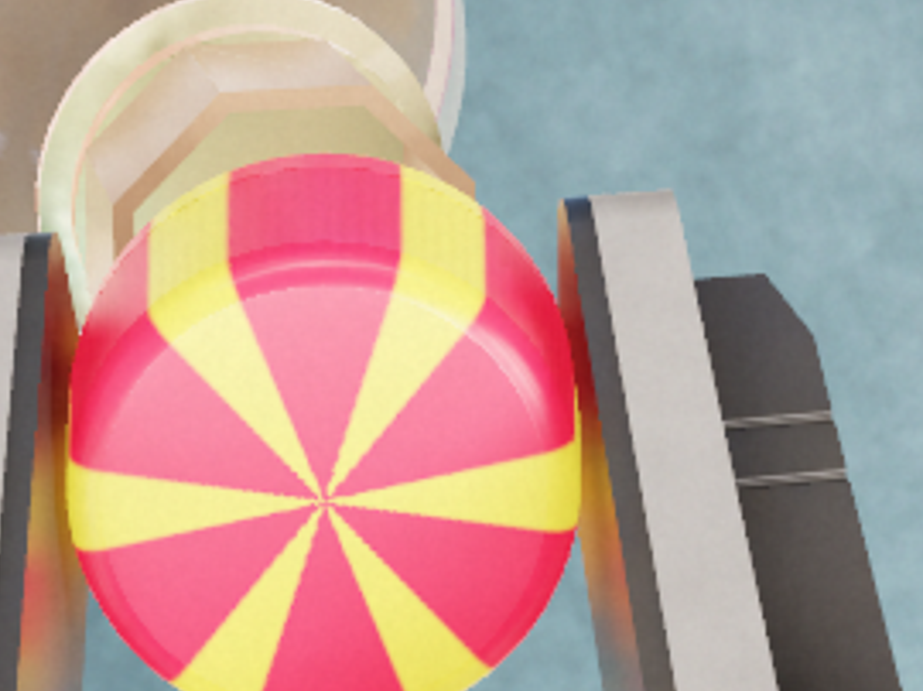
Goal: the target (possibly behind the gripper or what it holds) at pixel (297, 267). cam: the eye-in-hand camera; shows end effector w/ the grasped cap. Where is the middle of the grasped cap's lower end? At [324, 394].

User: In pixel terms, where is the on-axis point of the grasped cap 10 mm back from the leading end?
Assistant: [324, 450]

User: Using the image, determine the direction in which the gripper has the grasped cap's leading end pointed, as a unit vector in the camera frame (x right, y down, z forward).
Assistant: [-0.02, -0.17, 0.98]

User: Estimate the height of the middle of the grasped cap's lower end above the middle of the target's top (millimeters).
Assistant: 8.3

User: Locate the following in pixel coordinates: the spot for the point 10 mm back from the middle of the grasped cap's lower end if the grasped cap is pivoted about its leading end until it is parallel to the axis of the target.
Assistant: [359, 449]

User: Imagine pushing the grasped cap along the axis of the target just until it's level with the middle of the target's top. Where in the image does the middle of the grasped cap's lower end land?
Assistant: [297, 352]

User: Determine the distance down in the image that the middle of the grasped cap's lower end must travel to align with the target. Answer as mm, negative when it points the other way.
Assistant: -5.8

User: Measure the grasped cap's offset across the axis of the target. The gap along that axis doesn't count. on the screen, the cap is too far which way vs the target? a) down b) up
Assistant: a
